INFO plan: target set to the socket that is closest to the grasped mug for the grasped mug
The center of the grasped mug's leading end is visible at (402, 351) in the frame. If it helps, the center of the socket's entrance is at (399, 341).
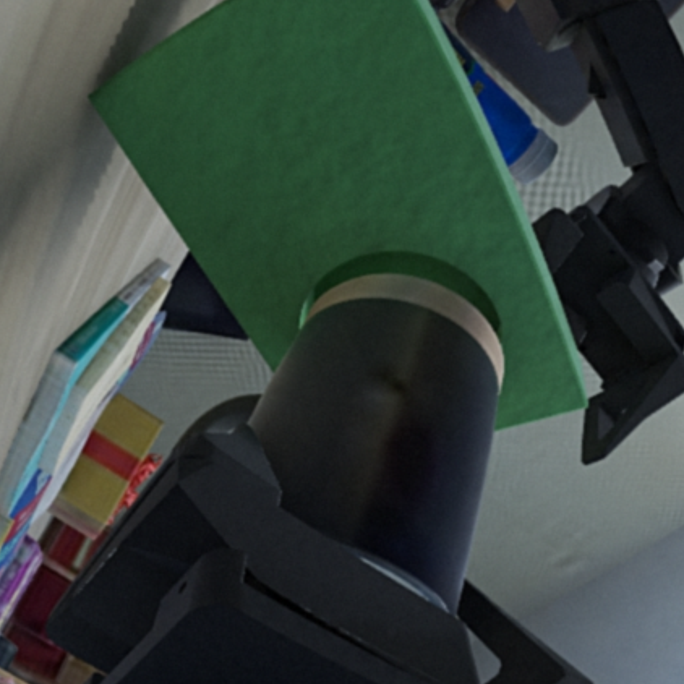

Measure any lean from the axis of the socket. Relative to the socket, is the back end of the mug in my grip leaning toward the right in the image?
No
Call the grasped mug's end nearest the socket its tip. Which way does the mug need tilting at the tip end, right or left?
Left
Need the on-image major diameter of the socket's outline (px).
204 px
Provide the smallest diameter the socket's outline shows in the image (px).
165 px
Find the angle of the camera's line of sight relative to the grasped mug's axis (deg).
44.8 deg
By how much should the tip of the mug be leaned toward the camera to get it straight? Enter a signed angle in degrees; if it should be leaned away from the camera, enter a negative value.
-8.3°
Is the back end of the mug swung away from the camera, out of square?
Yes
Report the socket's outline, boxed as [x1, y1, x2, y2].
[299, 251, 502, 417]
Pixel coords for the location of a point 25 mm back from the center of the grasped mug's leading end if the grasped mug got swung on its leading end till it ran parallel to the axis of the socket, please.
(394, 393)
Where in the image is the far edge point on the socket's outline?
(383, 416)
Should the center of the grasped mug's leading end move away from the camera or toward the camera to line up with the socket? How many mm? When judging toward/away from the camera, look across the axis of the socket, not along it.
Away, 2.9 mm
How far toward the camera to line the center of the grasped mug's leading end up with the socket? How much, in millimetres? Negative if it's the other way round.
-2.9
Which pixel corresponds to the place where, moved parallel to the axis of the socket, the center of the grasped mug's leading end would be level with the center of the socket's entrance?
(405, 337)
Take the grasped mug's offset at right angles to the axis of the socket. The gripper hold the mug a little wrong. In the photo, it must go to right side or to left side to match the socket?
Left side
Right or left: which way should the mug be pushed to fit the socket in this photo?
It should be pushed to the left.
